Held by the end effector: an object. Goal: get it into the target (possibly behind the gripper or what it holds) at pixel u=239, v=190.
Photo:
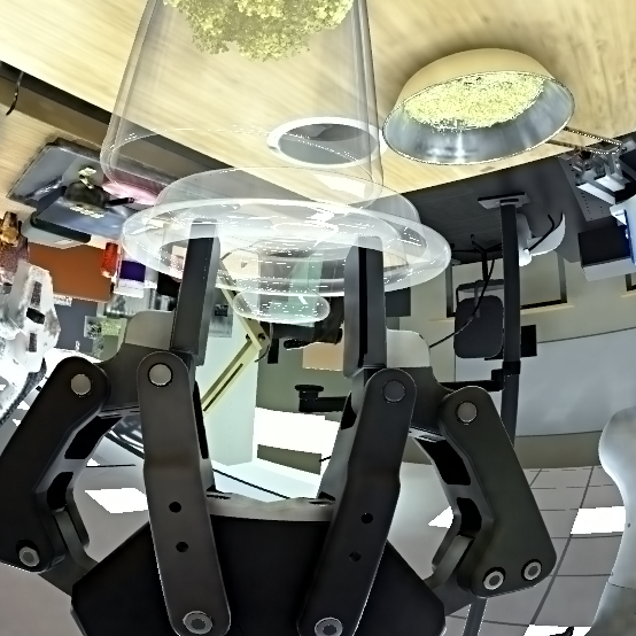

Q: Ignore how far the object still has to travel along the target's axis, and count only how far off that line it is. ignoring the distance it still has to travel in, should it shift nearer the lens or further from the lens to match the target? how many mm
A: further from the lens, 4 mm

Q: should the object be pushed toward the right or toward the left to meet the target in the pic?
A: toward the left

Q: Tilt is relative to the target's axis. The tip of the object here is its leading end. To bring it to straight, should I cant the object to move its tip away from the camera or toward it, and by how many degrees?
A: Tip toward the camera, 3.4°
